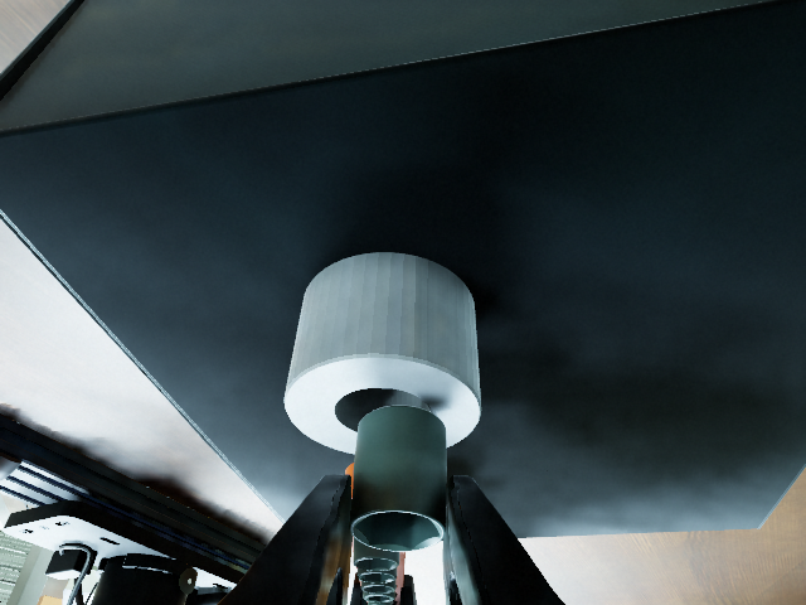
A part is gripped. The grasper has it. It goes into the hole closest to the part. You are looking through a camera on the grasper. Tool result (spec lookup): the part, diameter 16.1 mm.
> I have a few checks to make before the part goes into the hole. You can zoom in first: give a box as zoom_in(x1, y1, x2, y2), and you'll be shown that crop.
zoom_in(300, 360, 530, 590)
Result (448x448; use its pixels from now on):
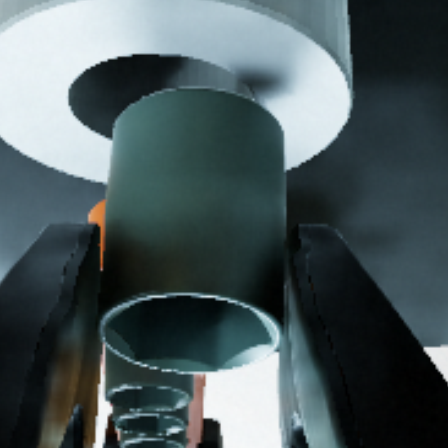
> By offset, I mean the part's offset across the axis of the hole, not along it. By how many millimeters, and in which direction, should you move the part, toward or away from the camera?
2.4 mm away from the camera
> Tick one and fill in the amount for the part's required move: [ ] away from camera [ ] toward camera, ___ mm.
Away from camera, 2.4 mm
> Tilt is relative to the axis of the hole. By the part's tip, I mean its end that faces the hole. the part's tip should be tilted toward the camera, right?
yes
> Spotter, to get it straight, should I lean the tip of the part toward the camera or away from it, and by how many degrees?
Toward the camera, 4°
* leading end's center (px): (198, 133)
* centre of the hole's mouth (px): (160, 104)
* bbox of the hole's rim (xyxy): [67, 53, 254, 149]
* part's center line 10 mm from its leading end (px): (194, 232)
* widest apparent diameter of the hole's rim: 187 px
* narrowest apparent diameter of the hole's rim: 96 px
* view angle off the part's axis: 58°
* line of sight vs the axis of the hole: 60°
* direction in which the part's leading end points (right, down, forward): [0.04, -0.71, 0.71]
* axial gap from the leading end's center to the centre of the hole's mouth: 4.2 mm
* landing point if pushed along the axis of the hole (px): (200, 94)
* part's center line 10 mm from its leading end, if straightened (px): (195, 236)
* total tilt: 4°
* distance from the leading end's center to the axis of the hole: 4.4 mm
